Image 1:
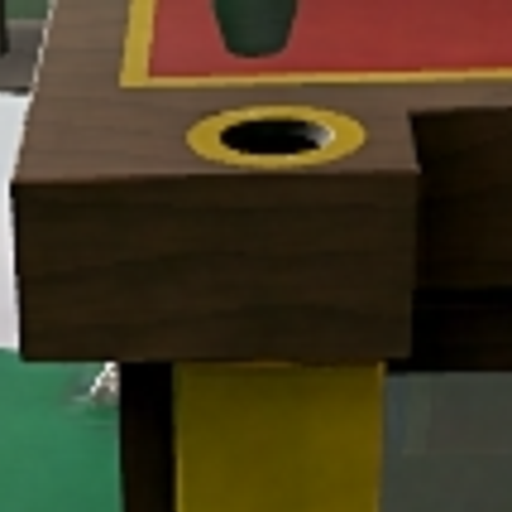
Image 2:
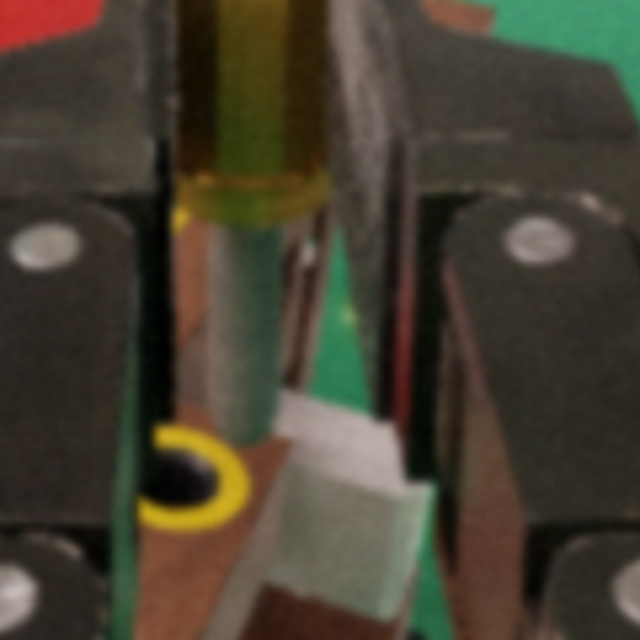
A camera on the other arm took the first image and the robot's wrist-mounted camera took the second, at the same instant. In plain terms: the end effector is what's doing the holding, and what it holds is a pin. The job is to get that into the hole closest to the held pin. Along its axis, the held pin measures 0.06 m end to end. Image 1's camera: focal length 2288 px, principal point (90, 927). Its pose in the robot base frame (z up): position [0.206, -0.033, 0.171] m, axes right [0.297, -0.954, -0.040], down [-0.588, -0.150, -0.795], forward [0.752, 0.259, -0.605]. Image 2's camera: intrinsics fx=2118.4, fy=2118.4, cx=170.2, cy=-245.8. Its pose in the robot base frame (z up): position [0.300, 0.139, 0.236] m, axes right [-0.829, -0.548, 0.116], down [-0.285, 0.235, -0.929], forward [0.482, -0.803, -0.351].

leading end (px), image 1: (256, 52)
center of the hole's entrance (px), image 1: (275, 135)
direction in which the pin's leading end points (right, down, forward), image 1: [0.05, 0.86, 0.51]
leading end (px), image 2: (243, 434)
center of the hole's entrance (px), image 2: (173, 476)
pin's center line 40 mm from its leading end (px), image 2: (248, 1)
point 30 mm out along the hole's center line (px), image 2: (217, 177)
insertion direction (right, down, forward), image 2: [-0.12, 0.93, 0.35]
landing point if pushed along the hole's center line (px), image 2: (231, 508)
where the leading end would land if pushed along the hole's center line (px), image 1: (255, 163)

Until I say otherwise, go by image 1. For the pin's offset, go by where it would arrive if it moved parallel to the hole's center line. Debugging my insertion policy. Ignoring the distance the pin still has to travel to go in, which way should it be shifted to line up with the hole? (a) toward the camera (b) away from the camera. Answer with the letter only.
b

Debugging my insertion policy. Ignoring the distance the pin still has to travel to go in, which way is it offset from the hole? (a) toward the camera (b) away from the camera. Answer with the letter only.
a

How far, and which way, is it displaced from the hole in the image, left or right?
1.4 mm left

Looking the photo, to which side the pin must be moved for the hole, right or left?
Right

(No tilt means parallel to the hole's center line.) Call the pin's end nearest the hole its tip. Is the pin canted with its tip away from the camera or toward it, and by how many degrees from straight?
Tip toward the camera, 7°

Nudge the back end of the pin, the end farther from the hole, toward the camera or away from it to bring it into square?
Toward the camera

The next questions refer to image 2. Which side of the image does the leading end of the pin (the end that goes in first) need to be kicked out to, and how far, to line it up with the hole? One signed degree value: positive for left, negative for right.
7°

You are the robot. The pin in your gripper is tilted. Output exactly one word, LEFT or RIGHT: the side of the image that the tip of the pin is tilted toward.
RIGHT
